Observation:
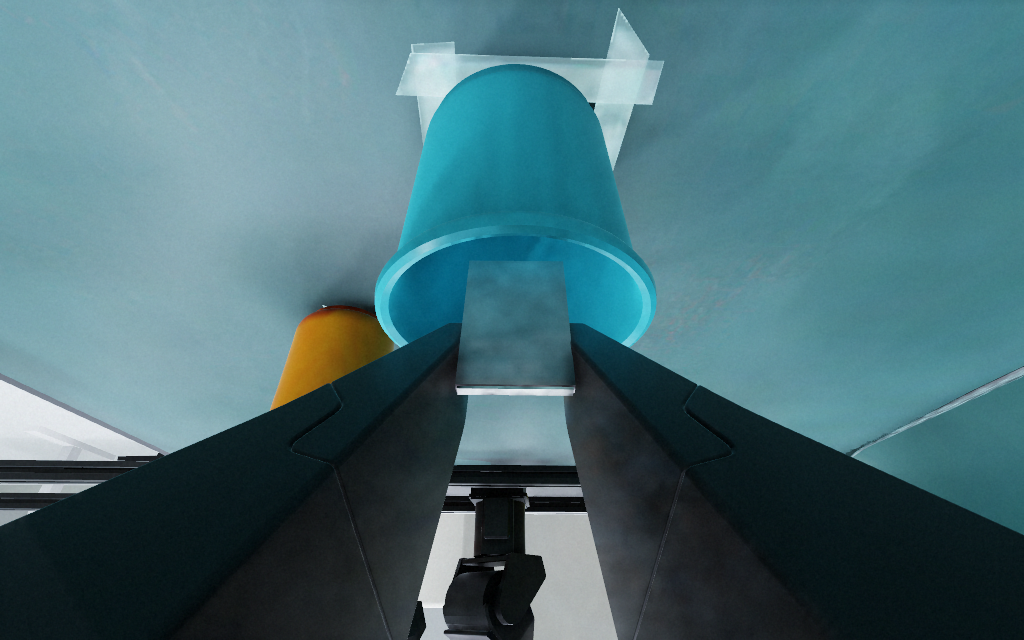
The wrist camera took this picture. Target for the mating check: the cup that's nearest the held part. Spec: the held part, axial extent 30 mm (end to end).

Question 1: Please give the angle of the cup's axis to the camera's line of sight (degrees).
58.1°
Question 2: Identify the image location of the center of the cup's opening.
(515, 324)
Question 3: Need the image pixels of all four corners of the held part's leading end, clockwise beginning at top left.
(469, 259), (562, 260), (553, 347), (477, 346)
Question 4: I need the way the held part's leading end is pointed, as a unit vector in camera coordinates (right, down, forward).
[0.01, -0.73, 0.68]
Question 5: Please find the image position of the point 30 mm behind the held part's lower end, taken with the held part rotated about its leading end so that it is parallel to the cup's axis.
(516, 442)
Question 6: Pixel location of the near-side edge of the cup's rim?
(514, 236)
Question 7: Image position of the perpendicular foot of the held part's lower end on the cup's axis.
(515, 337)
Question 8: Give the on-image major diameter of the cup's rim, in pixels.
259 px
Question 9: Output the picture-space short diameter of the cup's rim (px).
139 px
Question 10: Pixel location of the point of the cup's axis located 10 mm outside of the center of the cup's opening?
(515, 360)
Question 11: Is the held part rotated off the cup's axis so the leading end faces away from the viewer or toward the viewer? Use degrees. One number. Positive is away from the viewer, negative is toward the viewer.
+10.7
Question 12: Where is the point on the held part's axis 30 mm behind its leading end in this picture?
(514, 429)
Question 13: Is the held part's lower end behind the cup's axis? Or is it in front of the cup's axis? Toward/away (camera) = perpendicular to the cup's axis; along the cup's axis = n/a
In front
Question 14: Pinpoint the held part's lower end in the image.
(515, 307)
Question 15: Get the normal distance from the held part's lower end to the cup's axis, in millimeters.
13 mm
